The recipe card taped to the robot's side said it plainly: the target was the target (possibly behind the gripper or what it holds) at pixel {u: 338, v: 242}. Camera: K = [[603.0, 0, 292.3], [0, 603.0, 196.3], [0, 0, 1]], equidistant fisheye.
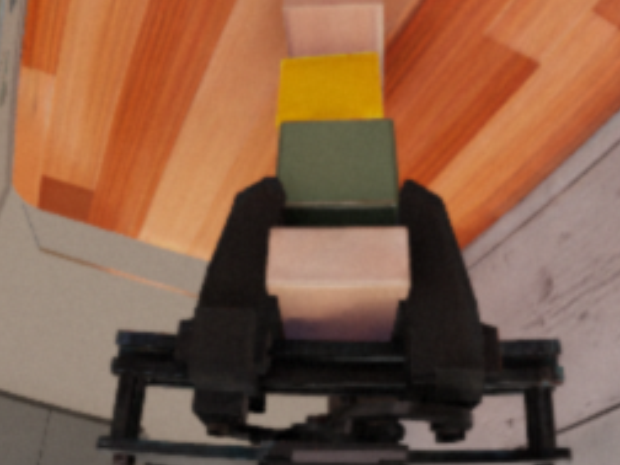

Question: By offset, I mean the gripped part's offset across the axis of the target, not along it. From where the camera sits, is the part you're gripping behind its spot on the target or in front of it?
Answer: In front
